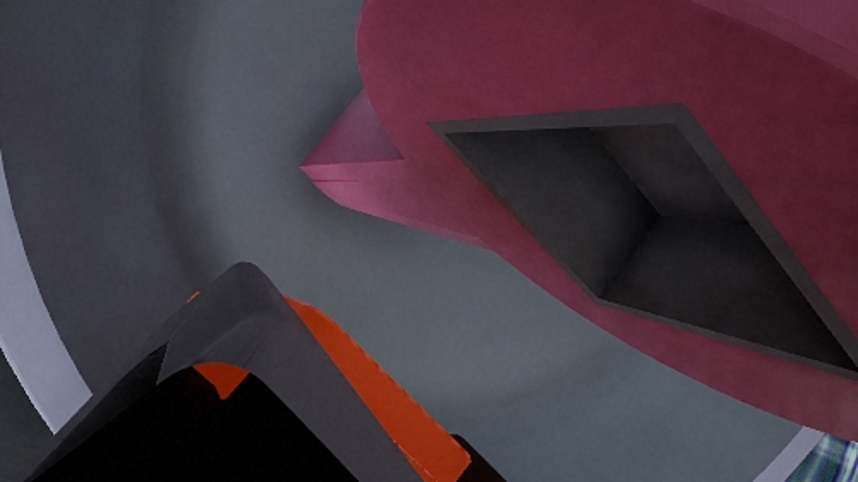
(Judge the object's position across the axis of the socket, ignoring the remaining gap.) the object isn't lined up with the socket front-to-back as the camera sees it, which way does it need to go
forward, toward the camera
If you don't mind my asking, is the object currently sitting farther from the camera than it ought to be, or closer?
farther
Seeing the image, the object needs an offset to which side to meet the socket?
The right
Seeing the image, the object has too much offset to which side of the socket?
The left
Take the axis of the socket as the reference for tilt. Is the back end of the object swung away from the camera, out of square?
No
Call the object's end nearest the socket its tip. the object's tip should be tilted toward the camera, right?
yes
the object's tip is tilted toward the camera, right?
no
